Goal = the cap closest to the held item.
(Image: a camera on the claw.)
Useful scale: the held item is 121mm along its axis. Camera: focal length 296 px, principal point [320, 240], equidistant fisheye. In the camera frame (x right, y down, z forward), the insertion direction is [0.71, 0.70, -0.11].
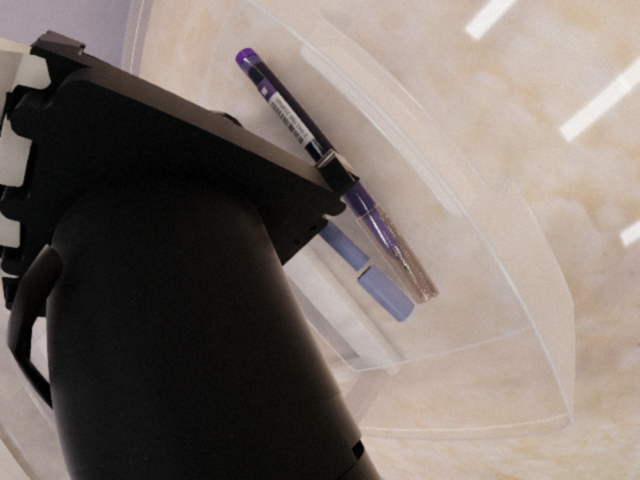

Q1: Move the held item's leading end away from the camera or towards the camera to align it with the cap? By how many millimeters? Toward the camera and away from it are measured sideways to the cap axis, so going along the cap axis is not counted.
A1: Hard to tell from this view: probably between 11 mm towards and 17 mm away. I'd look again from closer, or from another side.
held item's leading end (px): [363, 265]
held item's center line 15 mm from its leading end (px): [341, 243]
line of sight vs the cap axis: 85.8°
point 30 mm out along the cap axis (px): [320, 229]
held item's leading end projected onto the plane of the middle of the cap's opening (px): [367, 269]
